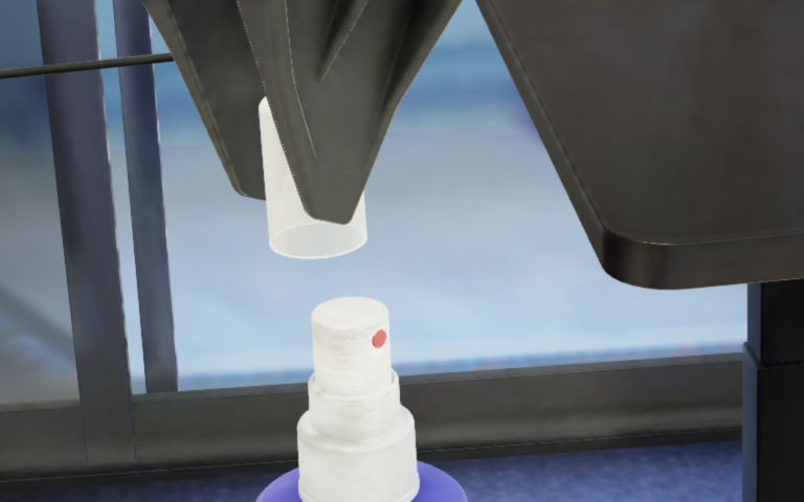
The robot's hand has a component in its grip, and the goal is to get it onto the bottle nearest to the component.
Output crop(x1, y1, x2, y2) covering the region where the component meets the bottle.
crop(220, 170, 420, 370)
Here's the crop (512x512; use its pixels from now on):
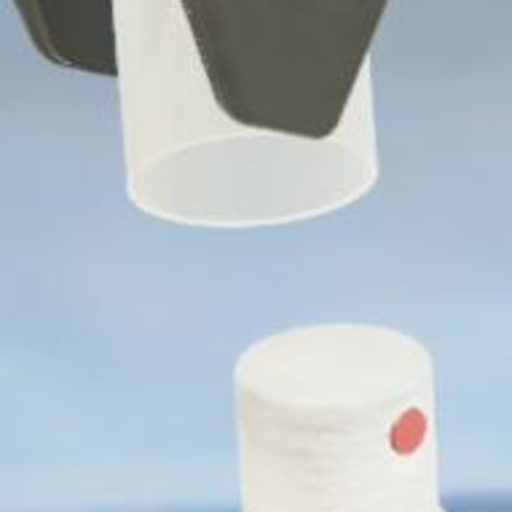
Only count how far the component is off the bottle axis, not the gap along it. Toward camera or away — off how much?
9.7 mm away from the camera.
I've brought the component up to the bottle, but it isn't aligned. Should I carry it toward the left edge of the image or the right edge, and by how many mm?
The right edge, 6.0 mm
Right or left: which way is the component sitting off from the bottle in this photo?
left
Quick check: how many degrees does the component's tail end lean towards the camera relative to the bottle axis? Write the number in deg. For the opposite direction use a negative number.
0
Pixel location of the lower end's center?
(252, 179)
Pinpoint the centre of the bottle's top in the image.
(332, 359)
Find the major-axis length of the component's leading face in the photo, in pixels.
250
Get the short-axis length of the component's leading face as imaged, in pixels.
93
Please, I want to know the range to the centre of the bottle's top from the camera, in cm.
45.1 cm
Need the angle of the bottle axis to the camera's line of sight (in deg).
66
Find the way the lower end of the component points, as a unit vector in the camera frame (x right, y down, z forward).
[0.06, 0.92, 0.38]
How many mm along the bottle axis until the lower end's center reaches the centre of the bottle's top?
13.6 mm
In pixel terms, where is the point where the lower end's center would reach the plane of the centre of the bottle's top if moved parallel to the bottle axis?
(261, 319)
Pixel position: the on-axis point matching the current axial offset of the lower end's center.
(323, 216)
